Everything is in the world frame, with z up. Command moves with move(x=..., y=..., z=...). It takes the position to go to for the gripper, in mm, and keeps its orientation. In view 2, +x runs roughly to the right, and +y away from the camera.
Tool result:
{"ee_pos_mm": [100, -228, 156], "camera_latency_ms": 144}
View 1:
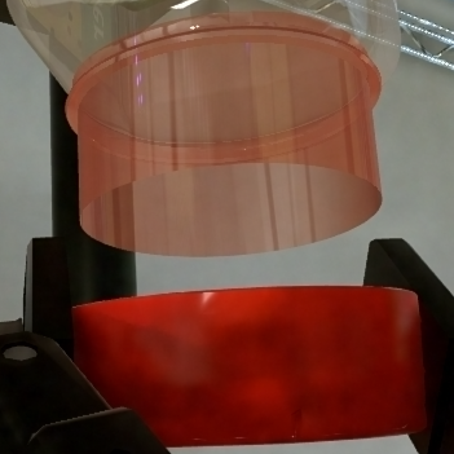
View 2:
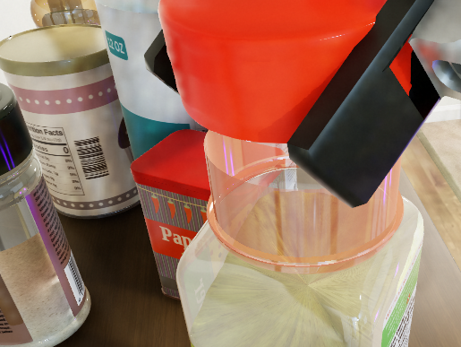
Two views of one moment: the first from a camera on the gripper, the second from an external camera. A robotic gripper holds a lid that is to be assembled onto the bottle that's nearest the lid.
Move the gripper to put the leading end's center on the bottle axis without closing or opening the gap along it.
move(x=100, y=-228, z=156)
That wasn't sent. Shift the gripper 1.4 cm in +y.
move(x=100, y=-214, z=156)
